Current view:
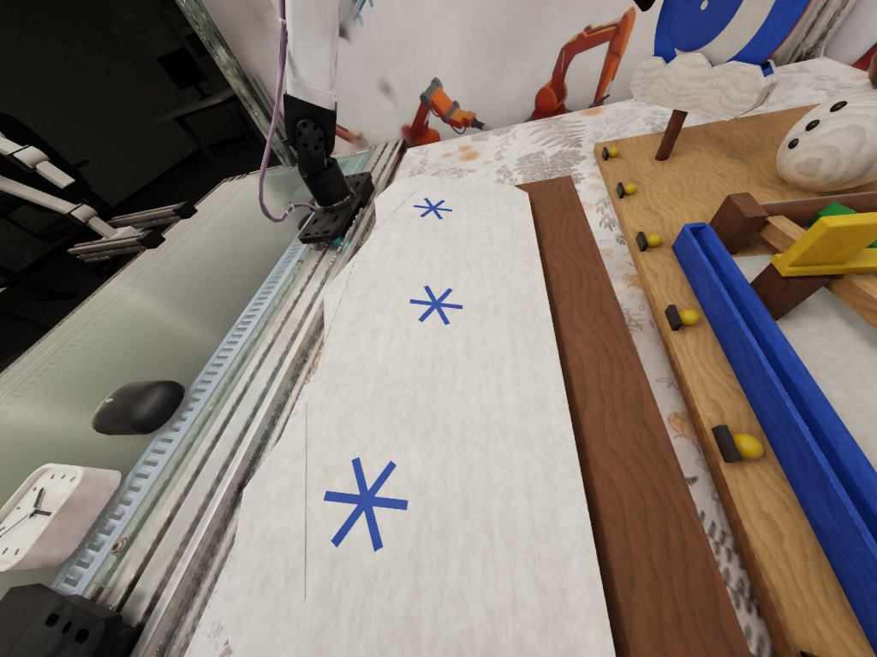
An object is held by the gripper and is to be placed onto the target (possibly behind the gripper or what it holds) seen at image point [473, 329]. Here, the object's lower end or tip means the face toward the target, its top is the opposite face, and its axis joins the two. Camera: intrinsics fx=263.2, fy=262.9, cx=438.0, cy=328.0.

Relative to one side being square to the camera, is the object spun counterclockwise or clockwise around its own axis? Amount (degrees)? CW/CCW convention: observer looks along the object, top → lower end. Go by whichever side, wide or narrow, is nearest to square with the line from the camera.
clockwise, 1 degree
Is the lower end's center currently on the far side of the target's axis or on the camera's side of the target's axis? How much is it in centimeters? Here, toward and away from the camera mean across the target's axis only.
far side, 0.42 cm
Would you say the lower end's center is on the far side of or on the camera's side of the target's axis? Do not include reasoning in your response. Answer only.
far side
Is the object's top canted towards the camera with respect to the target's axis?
yes
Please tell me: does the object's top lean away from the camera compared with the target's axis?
no
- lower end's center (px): (437, 309)
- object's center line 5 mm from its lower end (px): (438, 304)
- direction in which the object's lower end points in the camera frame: [-0.07, 0.56, 0.82]
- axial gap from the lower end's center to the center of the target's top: 2.27 cm
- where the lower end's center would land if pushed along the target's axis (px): (445, 331)
